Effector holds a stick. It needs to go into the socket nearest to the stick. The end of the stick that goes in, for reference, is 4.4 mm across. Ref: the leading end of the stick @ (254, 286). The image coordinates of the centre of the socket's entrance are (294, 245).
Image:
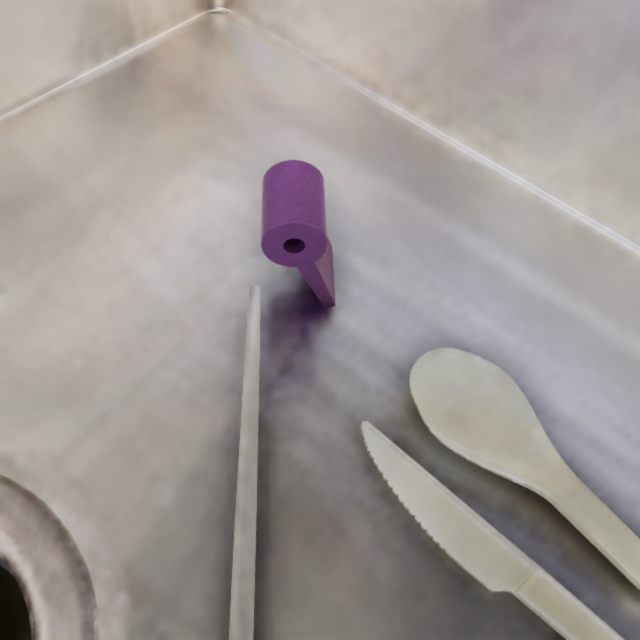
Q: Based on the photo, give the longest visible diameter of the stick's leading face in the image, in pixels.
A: 11 px
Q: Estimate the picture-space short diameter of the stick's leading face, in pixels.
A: 6 px
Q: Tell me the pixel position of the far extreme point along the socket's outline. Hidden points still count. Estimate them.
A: (293, 253)
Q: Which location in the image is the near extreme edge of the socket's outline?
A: (294, 238)
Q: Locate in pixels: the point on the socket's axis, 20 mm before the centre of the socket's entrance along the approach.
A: (294, 295)
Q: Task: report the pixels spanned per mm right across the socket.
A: 3.1
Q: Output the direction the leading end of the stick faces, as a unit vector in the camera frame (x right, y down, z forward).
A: [-0.02, -0.86, 0.51]
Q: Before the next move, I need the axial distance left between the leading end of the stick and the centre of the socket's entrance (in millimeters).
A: 12.5 mm
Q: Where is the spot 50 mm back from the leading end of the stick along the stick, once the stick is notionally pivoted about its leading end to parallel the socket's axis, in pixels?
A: (250, 429)
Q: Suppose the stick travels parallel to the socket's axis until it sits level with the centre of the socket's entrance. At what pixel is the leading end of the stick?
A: (255, 256)
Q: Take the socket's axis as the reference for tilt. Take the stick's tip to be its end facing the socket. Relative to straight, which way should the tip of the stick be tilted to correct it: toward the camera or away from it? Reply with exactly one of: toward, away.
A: away
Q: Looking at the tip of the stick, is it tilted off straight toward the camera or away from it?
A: Toward
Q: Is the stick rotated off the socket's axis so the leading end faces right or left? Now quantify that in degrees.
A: right, 0.6°
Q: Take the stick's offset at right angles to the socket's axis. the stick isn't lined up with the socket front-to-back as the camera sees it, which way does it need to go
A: forward, toward the camera
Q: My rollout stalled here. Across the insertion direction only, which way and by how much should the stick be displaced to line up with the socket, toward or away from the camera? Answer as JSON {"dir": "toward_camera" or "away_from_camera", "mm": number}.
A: {"dir": "toward_camera", "mm": 5.6}
